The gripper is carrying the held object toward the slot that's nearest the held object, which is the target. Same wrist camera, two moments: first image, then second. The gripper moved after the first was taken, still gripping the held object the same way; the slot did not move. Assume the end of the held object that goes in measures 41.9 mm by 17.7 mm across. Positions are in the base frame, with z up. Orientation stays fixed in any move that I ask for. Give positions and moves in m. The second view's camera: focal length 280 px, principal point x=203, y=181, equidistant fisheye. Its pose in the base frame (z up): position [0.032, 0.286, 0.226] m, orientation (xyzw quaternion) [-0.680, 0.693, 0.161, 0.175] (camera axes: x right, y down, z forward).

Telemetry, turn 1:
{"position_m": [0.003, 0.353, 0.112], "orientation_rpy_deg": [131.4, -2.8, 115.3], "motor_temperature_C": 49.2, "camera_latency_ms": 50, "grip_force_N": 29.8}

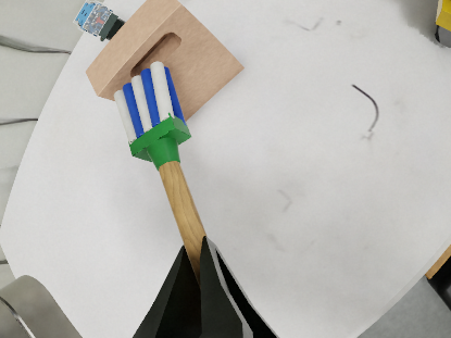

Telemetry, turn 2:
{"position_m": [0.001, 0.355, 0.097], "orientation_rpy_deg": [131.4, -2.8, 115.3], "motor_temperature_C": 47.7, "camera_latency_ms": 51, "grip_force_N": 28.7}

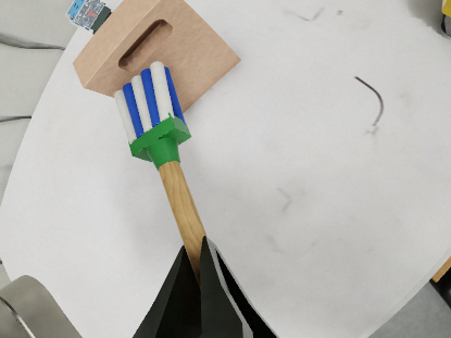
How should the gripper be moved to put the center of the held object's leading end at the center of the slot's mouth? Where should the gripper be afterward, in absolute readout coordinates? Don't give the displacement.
[0.022, 0.345, 0.106]
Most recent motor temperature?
47.7 C
